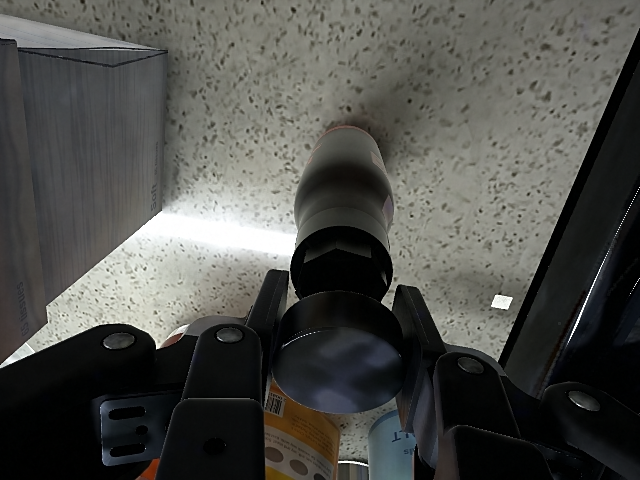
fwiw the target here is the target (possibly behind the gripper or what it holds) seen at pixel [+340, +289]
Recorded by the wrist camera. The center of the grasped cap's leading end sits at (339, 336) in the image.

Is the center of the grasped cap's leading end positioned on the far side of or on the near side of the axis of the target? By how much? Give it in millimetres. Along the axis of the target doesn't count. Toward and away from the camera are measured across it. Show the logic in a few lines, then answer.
Leading end at (339, 336), target at (340, 289)
Gap along the axis ≈ 15.9 mm
Pushed straight on, it lands at (340, 302)
Its miss has a component of 12.4 px to the far side
Scale that way ≈ 2.87 px/mm
Offset = 12.4 / 2.87 = 4.3 mm
So: 4.3 mm to the far side
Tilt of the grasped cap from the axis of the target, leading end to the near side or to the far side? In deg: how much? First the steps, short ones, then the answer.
If it were straight, the grasped cap would be seen about 38° from end-on
It's seen about 47° from end-on
Its back end leans 47 - 38 = 9° to the far side, so its leading end points to the near side
So: 9° to the near side
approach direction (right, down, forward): [0.07, -0.42, 0.91]
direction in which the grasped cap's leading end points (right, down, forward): [0.07, -0.55, 0.83]
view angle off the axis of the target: 32°
